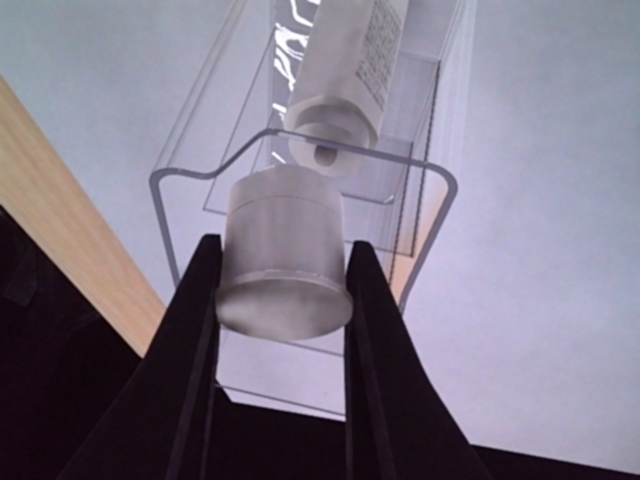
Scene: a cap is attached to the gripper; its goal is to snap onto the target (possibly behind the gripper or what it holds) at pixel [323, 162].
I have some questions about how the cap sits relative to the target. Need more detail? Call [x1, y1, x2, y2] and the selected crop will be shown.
[100, 40, 390, 330]
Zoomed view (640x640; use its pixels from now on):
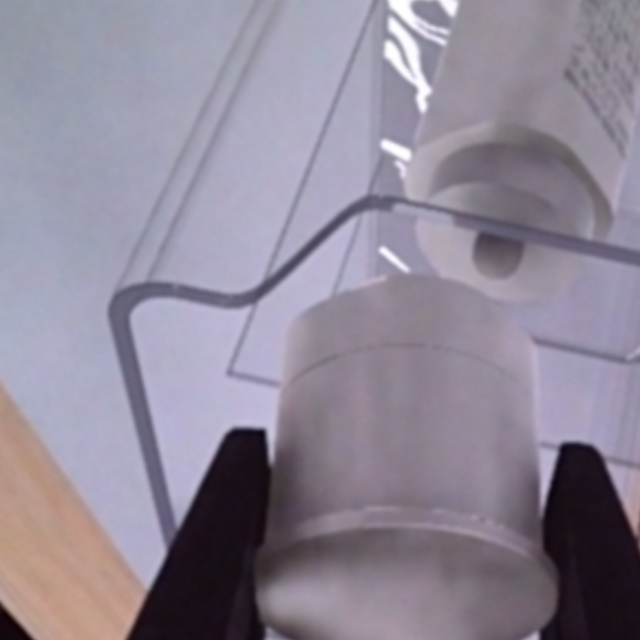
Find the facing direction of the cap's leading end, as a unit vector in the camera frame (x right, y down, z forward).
[0.00, -0.84, 0.54]
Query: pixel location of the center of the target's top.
(492, 271)
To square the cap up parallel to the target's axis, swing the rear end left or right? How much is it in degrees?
left, 12°
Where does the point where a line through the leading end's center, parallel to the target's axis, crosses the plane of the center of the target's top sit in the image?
(454, 210)
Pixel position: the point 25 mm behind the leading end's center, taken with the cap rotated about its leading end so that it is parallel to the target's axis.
(341, 583)
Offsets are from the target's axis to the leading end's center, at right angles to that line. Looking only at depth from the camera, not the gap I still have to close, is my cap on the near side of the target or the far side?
It's on the near side.
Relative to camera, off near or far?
Near
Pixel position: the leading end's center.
(410, 355)
